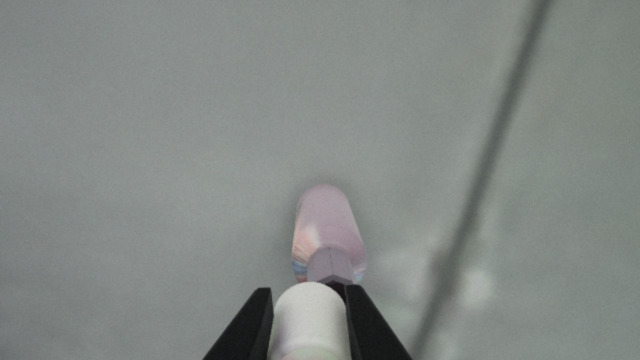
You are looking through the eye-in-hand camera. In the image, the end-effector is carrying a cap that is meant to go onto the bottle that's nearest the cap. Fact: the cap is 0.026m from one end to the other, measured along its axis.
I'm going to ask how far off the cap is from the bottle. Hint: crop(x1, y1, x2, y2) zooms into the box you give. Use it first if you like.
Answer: crop(200, 200, 360, 360)
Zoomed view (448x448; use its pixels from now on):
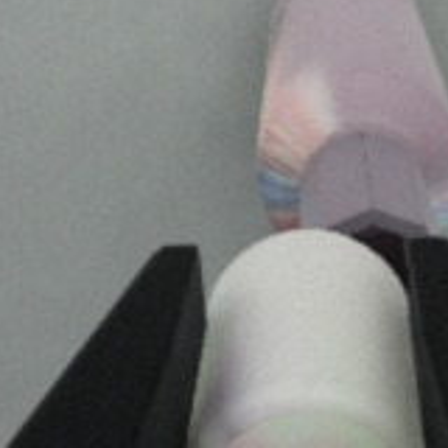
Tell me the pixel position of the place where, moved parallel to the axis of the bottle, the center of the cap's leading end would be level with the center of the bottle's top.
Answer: [309, 297]
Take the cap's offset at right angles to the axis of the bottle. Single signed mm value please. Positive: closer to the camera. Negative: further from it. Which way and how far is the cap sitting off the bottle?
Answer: -1.2
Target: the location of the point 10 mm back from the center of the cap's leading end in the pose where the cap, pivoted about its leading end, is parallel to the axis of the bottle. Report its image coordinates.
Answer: [309, 372]
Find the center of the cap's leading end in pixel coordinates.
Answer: [309, 317]
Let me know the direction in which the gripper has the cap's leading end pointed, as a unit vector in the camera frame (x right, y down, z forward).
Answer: [-0.01, -0.22, 0.98]
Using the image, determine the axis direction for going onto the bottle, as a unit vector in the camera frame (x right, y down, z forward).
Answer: [-0.02, -0.16, 0.99]
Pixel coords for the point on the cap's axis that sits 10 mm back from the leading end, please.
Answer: [308, 379]
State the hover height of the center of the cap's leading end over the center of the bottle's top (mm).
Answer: 4.1
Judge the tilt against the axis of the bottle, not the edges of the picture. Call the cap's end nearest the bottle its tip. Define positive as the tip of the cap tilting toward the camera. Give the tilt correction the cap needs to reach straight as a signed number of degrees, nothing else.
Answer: -3
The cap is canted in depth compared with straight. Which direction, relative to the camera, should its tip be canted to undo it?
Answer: Away from the camera
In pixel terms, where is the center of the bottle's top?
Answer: [374, 280]
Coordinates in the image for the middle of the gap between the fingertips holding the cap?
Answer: [307, 301]
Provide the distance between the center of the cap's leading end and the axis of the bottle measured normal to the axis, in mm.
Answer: 5.8
